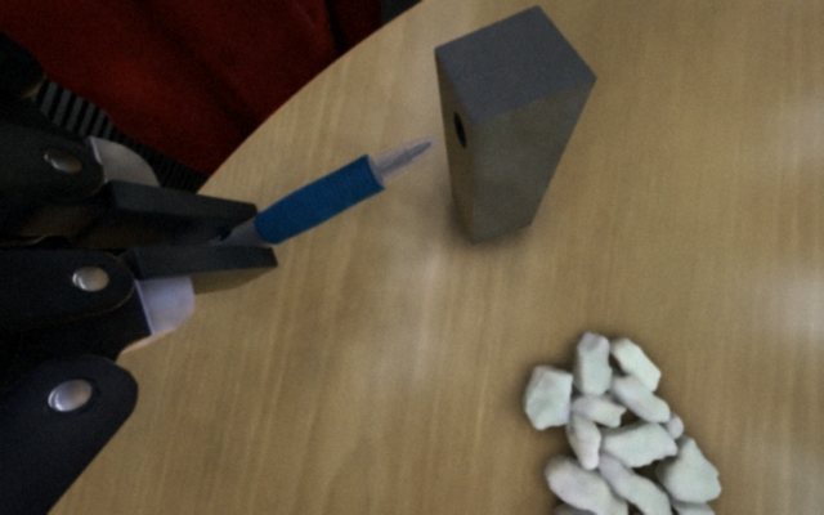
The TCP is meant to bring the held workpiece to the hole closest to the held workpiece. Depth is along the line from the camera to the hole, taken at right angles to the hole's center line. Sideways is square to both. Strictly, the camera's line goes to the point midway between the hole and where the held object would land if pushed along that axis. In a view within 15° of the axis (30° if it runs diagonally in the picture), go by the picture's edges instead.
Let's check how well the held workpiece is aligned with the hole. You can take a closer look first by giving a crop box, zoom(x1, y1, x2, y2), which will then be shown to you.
zoom(290, 20, 500, 230)
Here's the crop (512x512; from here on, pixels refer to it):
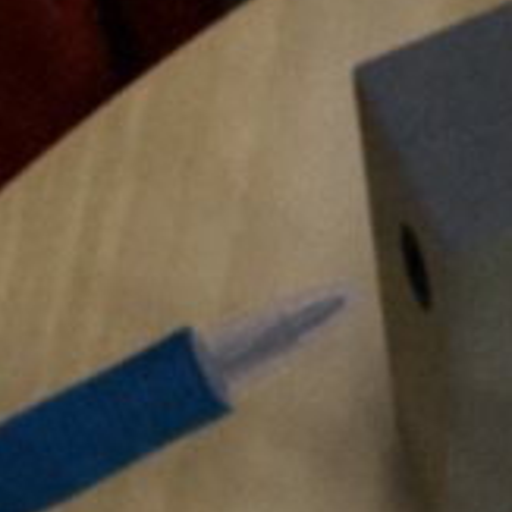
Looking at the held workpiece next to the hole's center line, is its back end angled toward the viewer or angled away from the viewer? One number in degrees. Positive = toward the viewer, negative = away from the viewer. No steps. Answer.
-7
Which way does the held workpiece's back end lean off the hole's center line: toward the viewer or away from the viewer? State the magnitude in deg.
Away, 7 degrees
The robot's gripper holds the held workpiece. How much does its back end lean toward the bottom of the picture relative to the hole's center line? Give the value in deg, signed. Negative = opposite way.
+7
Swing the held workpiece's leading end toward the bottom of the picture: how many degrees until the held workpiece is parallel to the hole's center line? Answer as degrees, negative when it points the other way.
+7
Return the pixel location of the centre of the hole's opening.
(415, 268)
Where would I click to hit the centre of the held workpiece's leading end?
(357, 292)
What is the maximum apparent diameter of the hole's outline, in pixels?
94 px
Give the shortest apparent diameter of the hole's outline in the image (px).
19 px
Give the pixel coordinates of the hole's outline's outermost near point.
(424, 264)
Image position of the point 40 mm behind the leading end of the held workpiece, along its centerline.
(59, 452)
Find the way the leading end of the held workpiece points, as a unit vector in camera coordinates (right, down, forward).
[0.89, -0.39, -0.24]
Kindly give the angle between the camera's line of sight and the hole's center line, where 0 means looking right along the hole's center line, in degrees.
78 degrees
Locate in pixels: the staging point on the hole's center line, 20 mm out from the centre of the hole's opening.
(240, 336)
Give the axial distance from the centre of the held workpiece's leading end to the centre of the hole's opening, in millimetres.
6.5 mm
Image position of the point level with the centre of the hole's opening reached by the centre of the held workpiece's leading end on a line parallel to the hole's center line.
(415, 270)
